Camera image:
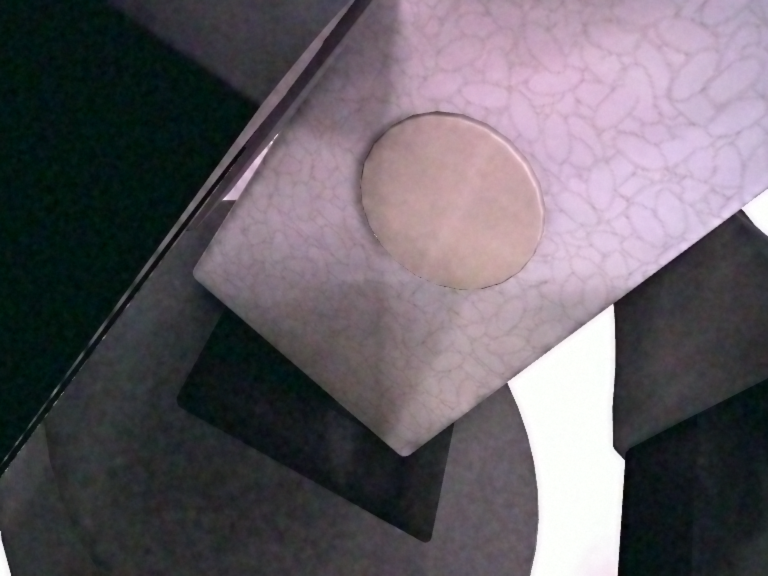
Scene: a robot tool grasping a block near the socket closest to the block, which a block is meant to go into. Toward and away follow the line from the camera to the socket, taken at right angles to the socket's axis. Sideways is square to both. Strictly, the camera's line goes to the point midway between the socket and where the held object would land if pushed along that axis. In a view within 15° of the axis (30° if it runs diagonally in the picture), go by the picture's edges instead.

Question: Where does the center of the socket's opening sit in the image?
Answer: (330, 410)

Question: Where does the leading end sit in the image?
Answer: (332, 325)

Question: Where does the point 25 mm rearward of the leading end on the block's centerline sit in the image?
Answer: (433, 216)

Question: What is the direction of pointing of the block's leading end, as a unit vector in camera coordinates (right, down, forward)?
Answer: [-0.51, 0.54, 0.67]

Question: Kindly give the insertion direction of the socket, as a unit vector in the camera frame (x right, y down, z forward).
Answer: [-0.52, 0.55, 0.65]

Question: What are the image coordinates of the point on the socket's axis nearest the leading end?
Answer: (351, 390)

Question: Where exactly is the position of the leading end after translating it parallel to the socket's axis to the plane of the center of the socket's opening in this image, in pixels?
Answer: (313, 346)

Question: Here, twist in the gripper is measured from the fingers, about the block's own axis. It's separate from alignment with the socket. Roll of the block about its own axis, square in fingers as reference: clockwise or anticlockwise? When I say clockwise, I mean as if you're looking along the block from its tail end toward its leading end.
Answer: Clockwise

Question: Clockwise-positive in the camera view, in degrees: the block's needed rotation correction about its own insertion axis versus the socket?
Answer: -13°

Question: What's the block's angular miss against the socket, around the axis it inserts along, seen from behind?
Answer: 13 degrees clockwise

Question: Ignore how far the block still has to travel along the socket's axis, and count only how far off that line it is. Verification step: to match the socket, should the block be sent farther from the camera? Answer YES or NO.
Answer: NO

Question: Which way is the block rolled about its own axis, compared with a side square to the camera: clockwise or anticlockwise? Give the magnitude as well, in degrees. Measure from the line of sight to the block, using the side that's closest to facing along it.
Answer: Anticlockwise, 2°

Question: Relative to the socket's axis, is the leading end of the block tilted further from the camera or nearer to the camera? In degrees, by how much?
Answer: Further, 1°
